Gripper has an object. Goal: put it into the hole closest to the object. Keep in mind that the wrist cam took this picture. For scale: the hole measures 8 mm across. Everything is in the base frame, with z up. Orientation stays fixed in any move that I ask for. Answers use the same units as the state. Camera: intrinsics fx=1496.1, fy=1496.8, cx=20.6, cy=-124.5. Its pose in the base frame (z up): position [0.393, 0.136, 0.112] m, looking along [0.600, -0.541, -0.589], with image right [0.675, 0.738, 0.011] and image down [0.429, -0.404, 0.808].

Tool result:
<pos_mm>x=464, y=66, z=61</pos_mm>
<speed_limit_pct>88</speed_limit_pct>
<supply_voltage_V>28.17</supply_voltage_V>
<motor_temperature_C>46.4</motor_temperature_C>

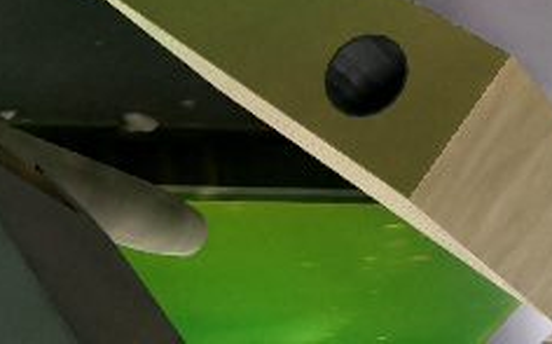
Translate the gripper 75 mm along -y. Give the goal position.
x=464, y=-9, z=61
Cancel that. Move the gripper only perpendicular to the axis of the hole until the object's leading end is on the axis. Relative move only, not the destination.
x=2, y=14, z=-17
